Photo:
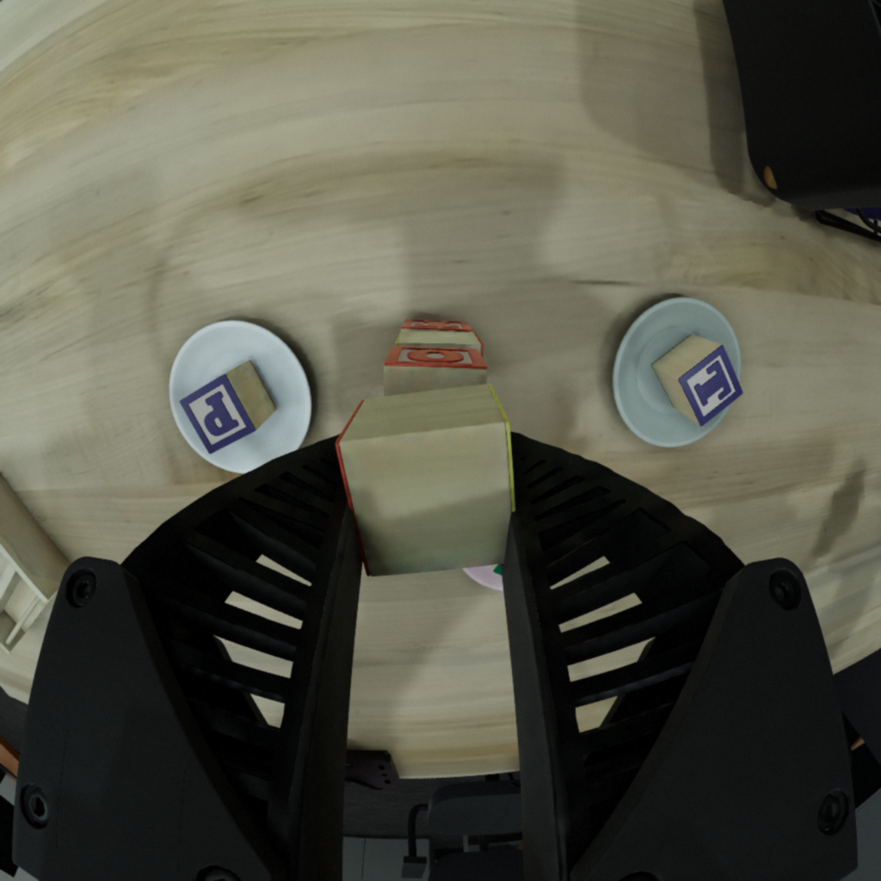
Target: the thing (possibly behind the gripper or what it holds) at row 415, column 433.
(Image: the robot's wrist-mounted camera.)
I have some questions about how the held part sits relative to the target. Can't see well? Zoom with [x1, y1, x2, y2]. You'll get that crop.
[340, 280, 570, 510]
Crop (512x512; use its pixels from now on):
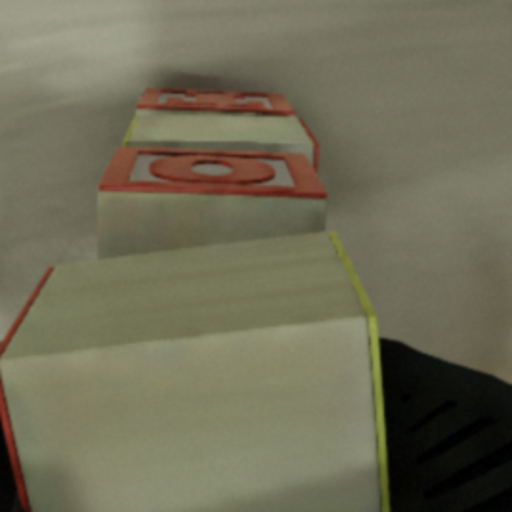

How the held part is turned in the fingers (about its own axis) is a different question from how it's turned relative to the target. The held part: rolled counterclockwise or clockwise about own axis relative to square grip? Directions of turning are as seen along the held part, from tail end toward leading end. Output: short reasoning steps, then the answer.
Across its leading end, its midline runs from (72, 392) to (347, 360)
Square in the fingers, that would run from (70, 376) to (347, 376)
So it's rolled about 7° counterclockwise
Answer: Counterclockwise

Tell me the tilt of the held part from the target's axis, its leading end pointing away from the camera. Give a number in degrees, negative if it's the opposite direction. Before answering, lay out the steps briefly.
Leading end at (208, 376)
20 mm back along its center line: (206, 458)
If it were straight, that would be at (210, 463)
The difference has a component of 5.8 px towards the camera
At about 9.88 px/mm, that's 5.8 / 9.88 = 0.6 mm
Its tail end leans asin(0.6 / 20) = 2° that way, so its leading end points away from the camera
Answer: 2

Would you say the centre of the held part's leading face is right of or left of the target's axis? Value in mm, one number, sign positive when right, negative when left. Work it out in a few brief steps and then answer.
Leading end at (208, 376), target at (208, 302)
Gap along the axis ≈ 22.9 mm
Pushed straight on, it lands at (207, 307)
Its miss has a component of 0.7 px left
Scale that way ≈ 7.73 px/mm
Offset = 0.7 / 7.73 = 0.1 mm
Answer: -0.1

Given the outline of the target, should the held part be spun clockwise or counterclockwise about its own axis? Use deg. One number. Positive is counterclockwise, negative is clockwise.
-10
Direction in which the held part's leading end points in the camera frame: [0.00, -0.35, 0.94]
